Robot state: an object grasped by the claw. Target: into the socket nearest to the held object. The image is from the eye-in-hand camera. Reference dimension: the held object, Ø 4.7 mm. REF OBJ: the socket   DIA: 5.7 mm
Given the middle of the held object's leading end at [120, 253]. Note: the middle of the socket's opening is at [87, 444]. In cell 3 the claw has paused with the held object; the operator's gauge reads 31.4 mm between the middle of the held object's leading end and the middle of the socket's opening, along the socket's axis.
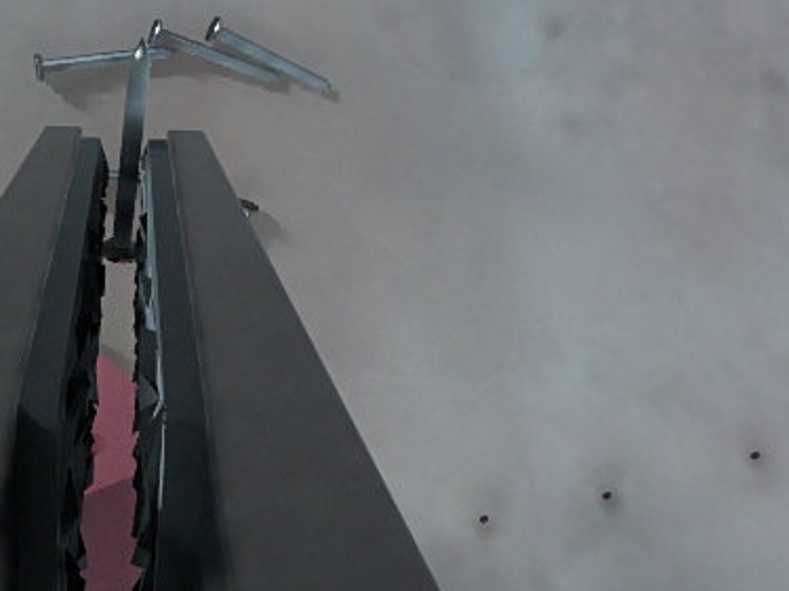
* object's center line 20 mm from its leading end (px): [138, 77]
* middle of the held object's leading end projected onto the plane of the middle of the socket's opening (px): [125, 489]
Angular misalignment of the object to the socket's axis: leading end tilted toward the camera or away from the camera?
away
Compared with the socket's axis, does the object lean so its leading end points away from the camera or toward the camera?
away
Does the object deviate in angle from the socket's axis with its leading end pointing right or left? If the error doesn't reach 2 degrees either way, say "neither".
left
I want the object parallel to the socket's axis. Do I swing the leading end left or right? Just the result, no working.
right
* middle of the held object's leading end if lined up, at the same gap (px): [77, 225]
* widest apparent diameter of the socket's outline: 41 px
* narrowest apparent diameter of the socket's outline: 24 px
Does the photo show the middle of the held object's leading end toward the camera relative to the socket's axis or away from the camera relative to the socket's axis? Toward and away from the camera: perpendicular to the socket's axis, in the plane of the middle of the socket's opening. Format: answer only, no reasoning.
toward
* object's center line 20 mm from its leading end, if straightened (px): [116, 68]
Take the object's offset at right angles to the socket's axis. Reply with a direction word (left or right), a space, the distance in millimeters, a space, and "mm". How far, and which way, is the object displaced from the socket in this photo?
right 4.8 mm
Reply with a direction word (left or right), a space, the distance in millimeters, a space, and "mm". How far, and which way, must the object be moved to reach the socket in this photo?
left 4.8 mm
